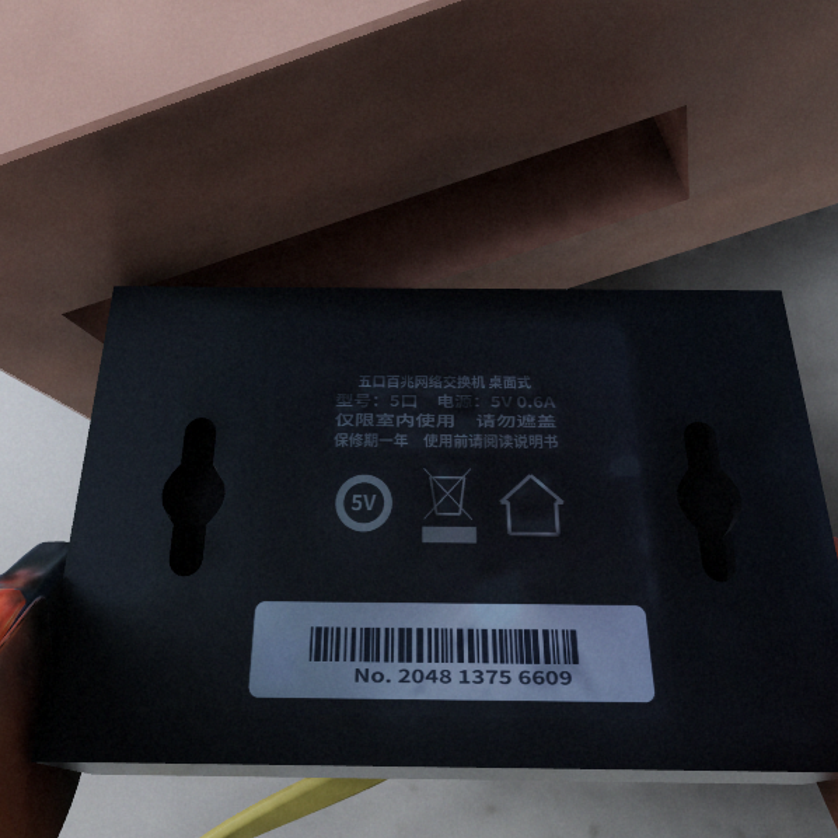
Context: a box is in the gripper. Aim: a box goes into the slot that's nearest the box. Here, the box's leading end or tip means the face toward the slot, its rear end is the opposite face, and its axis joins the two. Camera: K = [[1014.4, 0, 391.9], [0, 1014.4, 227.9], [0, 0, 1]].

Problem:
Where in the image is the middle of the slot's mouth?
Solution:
(386, 254)
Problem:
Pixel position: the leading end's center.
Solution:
(443, 328)
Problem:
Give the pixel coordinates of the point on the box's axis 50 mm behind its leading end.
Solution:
(449, 752)
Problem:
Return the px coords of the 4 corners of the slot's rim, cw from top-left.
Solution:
(61, 314), (686, 105), (689, 199), (146, 373)
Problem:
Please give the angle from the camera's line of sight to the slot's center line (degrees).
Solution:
61°
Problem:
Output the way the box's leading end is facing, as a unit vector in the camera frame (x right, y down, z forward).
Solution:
[0.01, -0.86, 0.52]
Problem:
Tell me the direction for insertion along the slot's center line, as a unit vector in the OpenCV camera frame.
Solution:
[-0.21, -0.84, 0.51]
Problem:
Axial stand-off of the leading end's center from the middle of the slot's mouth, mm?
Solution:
10.7 mm
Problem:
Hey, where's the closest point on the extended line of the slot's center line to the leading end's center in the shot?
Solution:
(403, 325)
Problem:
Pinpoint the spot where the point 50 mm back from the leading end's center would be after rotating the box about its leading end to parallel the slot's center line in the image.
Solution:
(552, 740)
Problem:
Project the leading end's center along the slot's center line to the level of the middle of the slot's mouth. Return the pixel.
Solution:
(424, 259)
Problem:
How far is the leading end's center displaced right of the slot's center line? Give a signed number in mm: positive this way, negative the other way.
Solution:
+4.9
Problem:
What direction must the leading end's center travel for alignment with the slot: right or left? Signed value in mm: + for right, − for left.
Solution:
-4.9
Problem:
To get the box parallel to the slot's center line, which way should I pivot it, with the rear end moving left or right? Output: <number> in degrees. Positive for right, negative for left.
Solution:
+13
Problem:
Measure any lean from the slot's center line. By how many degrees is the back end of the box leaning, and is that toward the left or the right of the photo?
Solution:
13°, toward the left.
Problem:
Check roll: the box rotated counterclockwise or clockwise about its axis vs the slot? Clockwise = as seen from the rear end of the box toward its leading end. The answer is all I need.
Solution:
Clockwise
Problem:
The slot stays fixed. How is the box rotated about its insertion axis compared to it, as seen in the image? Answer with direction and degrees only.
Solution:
clockwise 15 degrees
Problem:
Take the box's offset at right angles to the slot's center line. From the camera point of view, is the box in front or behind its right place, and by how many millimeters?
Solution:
Behind, 4.0 mm
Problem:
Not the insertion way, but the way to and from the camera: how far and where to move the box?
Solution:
4.0 mm closer to the camera
